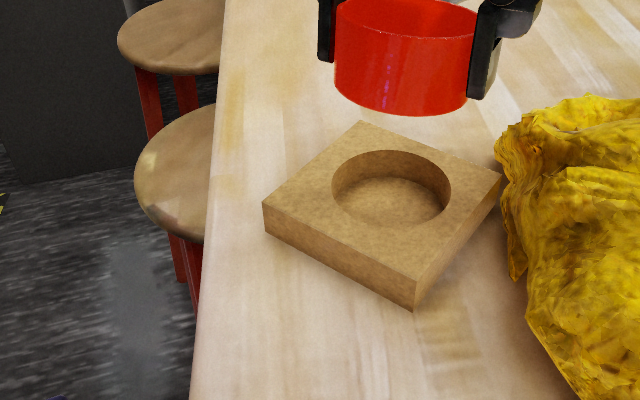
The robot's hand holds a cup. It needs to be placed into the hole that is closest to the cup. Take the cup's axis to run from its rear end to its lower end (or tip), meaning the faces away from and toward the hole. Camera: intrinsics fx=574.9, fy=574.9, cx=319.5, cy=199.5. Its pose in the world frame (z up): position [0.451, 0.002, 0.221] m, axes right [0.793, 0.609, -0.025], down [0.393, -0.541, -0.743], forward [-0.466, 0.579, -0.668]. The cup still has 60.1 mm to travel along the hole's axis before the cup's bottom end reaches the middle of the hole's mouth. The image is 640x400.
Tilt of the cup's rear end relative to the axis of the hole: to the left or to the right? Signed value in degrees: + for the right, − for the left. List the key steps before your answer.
Lower end at (400, 89)
30 mm back along its center line: (410, 21)
If it were straight, that would be at (405, 25)
The difference has a component of 5.2 px to the right
At about 2.44 px/mm, that's 5.2 / 2.44 = 2.1 mm
Its rear end leans asin(2.1 / 30) = 4° that way, so its lower end points to the left
Final answer: 4

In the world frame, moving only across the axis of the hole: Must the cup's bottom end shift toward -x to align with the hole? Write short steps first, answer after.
Move to the right ≈ -1.1 mm, along [0.87, 0.49, 0.00]
Move further from the camera ≈ 3.9 mm, along [-0.49, 0.87, 0.00]
x: -1.1 × 0.87 + 3.9 × -0.49 = -2.9 mm
Final answer: yes

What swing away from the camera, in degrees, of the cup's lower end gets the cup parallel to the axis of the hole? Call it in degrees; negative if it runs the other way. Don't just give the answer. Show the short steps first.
Lower end at (400, 89)
30 mm back along its center line: (410, 21)
If it were straight, that would be at (405, 25)
The difference has a component of 5.0 px further from the camera
At about 1.07 px/mm, that's 5.0 / 1.07 = 4.7 mm
Its rear end leans asin(4.7 / 30) = 9° that way, so its lower end points nearer to the camera
Final answer: 9

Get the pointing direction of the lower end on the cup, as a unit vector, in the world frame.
[0.01, -0.17, -0.99]

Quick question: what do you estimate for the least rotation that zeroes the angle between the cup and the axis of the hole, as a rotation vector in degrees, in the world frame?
[10, 1, 0]

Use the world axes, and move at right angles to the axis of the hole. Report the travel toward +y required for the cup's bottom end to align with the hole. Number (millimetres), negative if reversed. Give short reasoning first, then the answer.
Move to the right ≈ -1.1 mm, along [0.87, 0.49, 0.00]
Move further from the camera ≈ 3.9 mm, along [-0.49, 0.87, 0.00]
y: -1.1 × 0.49 + 3.9 × 0.87 = 2.9 mm
Final answer: 2.9

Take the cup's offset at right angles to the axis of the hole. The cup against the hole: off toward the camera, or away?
toward the camera

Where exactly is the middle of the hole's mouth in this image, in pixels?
(390, 185)

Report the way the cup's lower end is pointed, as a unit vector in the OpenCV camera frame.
[-0.07, 0.83, 0.55]

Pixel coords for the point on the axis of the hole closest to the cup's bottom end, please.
(398, 84)

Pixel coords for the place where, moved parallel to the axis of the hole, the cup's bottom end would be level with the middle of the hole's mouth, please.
(392, 190)
